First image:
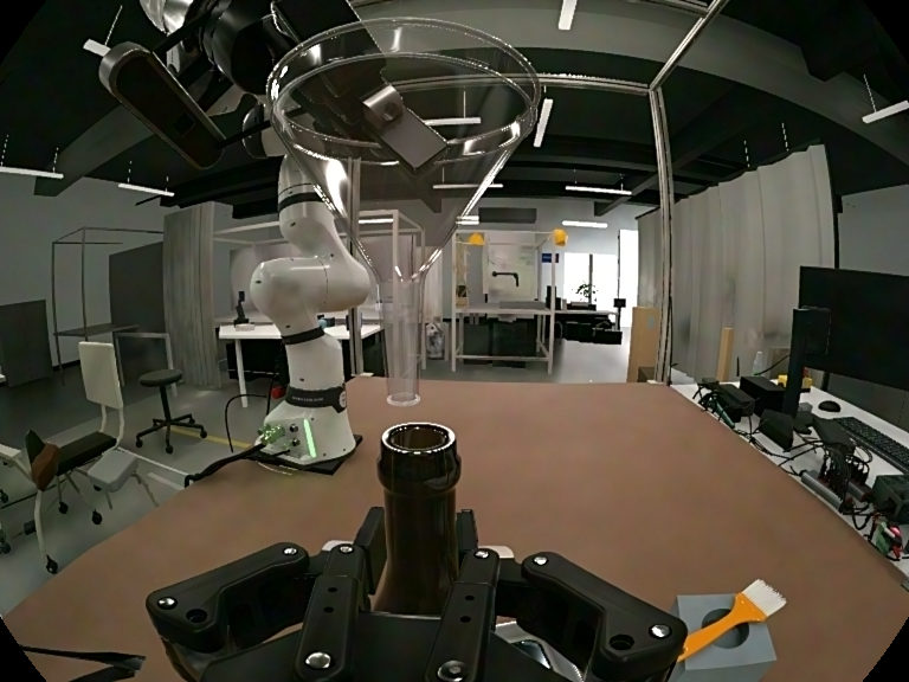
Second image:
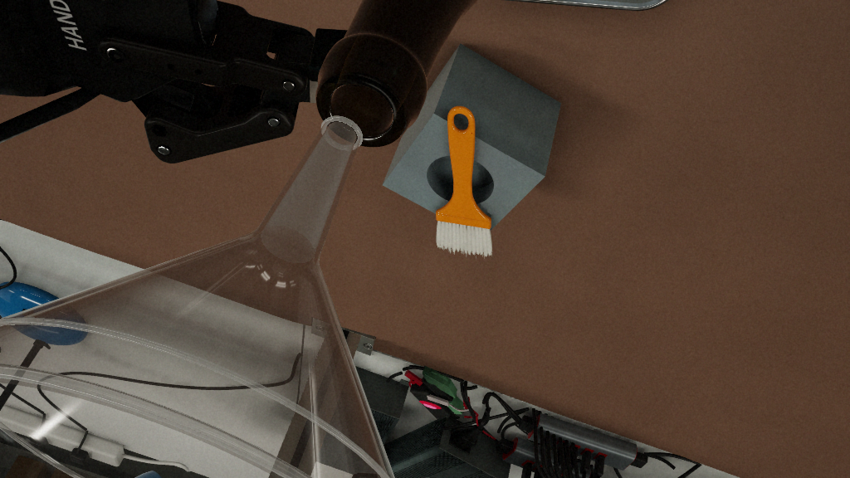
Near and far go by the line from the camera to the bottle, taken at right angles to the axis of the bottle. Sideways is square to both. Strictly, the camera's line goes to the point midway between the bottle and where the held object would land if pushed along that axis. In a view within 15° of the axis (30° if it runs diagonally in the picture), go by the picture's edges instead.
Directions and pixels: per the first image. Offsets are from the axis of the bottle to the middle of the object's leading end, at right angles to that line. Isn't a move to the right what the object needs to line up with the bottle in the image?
Yes
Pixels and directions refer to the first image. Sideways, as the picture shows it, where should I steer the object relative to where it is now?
Further right
